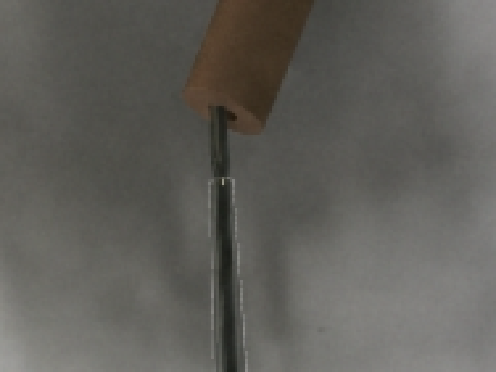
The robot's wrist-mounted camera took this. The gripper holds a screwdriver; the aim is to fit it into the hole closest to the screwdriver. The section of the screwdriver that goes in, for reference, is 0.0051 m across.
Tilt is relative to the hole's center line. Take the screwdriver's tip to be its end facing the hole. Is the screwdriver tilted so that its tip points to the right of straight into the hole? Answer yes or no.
no
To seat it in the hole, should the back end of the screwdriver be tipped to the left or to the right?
left
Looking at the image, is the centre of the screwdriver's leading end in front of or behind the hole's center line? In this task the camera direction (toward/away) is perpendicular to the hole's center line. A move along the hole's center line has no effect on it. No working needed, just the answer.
In front
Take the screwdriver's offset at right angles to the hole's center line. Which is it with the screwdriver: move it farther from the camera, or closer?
Move it farther from the camera, 8.6 mm.
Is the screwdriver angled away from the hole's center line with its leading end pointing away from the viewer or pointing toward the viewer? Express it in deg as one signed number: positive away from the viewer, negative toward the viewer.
6
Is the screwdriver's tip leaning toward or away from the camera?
It's leaning away from the camera.
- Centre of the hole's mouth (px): (222, 112)
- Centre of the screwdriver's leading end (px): (217, 106)
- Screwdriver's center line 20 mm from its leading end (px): (223, 216)
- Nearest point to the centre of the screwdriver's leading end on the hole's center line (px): (218, 122)
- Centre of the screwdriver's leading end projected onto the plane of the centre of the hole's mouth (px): (221, 95)
